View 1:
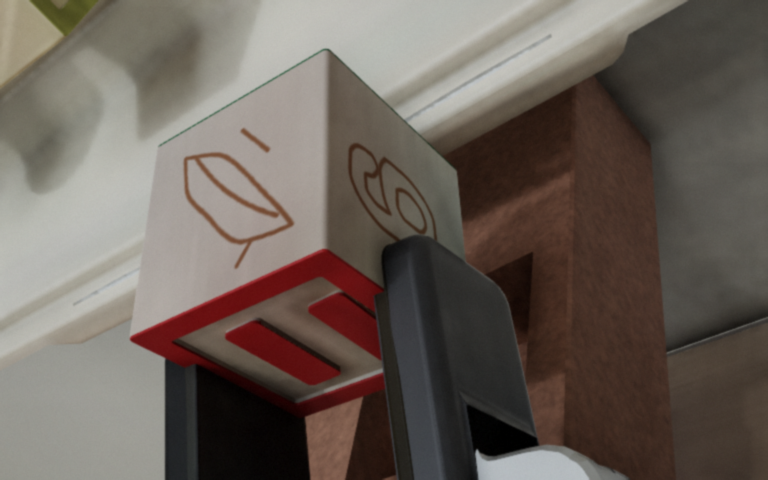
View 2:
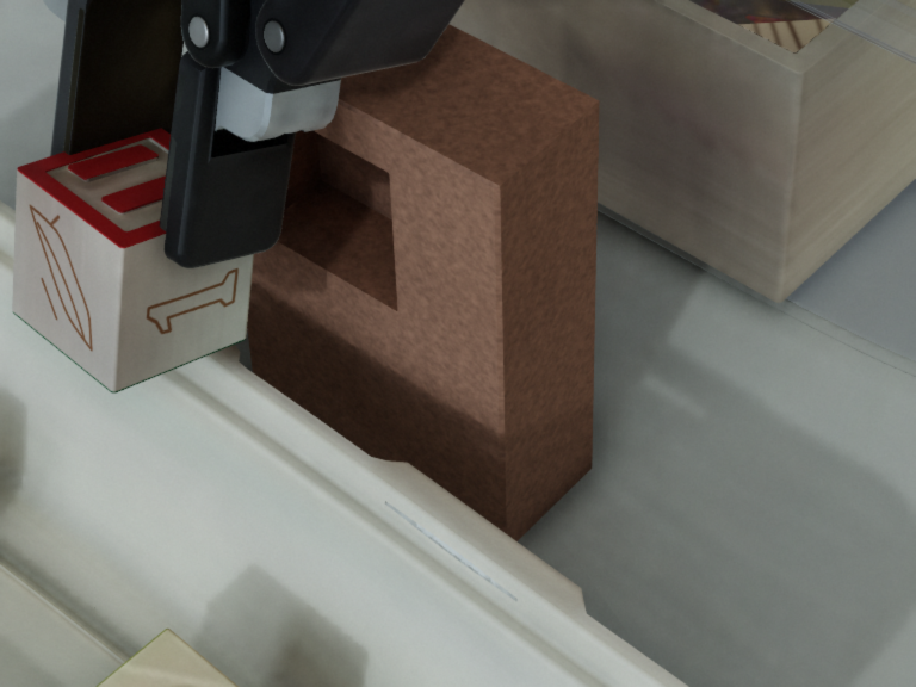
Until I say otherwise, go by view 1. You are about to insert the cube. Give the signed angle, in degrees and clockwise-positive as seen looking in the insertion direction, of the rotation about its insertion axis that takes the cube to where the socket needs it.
+2°
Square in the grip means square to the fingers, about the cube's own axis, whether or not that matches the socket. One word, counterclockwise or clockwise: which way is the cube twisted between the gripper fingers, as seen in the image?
clockwise
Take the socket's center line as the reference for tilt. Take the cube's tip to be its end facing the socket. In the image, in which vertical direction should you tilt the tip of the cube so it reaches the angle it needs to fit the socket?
Down
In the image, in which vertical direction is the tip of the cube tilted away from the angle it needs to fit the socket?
Up
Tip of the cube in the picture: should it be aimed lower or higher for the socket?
lower
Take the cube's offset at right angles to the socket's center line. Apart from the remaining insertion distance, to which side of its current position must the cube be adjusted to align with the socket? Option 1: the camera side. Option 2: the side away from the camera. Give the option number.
2
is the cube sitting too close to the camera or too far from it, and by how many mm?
too close to the camera, 9.4 mm
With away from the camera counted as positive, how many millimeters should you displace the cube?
9.4 mm
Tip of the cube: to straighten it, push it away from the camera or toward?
Toward
